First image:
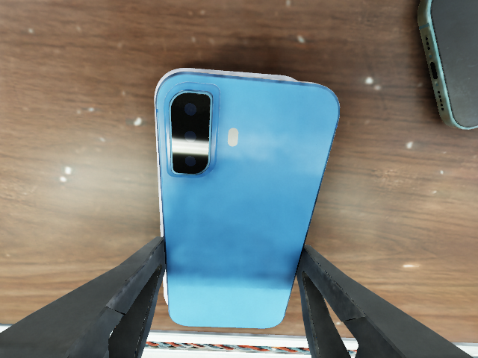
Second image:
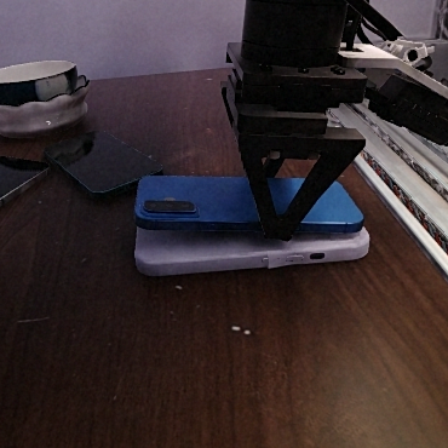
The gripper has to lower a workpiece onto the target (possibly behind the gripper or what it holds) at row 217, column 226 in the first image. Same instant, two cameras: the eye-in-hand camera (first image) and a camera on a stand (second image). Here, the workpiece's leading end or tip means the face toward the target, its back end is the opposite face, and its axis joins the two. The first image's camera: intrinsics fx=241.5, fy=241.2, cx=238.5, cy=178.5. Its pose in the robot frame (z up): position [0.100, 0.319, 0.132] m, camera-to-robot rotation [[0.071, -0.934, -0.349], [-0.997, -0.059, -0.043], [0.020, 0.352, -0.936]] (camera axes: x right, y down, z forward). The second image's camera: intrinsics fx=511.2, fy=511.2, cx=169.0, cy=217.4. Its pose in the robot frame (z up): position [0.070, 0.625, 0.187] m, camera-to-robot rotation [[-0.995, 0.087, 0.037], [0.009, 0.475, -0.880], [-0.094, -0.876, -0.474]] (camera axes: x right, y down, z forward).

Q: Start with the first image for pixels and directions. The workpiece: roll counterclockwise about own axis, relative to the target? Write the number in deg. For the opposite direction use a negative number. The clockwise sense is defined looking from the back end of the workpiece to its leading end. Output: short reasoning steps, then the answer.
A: Across its leading end, its midline runs from [166, 223] to [302, 231]
Matched to the target, that would run from [166, 224] to [302, 230]
So it's rolled about 1° clockwise
Final answer: -1
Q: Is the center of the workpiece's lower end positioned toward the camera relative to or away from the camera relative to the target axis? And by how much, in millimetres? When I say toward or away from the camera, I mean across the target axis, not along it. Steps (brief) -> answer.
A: The first image: leading end at [235, 227], target at [226, 217]
The second image: leading end at [243, 207], target at [245, 223]
Let g be the gap along the axis, d the offset away from the first image's camera, and s the offset to the right in the first image
s ≈ 5.2 mm
In the first image it looks 4.8 mm out along the axis: 0.5 g + 0.87 d - 0.03 s = 4.8
In the second image it looks 11.5 mm out along the axis: 0.87 g + 0.08 d + 0.49 s = 11.5
Solving: g = 10.3 mm, d = -0.2 mm
Final answer: toward, 0.2 mm
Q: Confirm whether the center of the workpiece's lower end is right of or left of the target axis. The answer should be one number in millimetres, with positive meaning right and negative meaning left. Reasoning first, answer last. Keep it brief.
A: Leading end at [235, 227], target at [226, 217]
Gap along the axis ≈ 10.3 mm
Pushed straight on, it lands at [235, 217]
Its miss has a component of 9.3 px right
Scale that way ≈ 1.78 px/mm
Offset = 9.3 / 1.78 = 5.2 mm
Final answer: 5.2
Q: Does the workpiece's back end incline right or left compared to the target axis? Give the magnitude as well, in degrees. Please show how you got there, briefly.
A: Leading end at [235, 227]
10 mm back along its center line: [236, 240]
If it were straight, that would be at [235, 238]
The difference has a component of 0.2 px right
At about 2.06 px/mm, that's 0.2 / 2.06 = 0.1 mm
Its back end leans asin(0.1 / 10) = 1° that way, so its leading end points left
Final answer: right, 1°
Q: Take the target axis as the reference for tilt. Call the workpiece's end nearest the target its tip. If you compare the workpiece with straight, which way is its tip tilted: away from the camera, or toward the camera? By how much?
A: Toward the camera, 6 degrees
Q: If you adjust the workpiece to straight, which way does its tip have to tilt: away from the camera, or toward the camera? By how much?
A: Away from the camera, 6 degrees
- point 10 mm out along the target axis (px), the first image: [225, 227]
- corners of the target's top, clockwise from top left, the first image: [151, 65], [316, 78], [275, 318], [164, 314]
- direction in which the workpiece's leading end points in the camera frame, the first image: [-0.02, -0.45, 0.89]
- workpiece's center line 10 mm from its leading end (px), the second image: [244, 193]
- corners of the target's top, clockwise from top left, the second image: [138, 208], [340, 190], [376, 242], [133, 263]
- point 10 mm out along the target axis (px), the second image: [245, 211]
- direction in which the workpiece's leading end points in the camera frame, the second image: [-0.01, 0.89, 0.46]
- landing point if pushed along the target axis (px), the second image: [243, 220]
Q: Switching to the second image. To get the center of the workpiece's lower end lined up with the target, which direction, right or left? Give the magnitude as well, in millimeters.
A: right, 1.1 mm
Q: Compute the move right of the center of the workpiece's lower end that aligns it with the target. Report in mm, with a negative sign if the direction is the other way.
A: 1.1
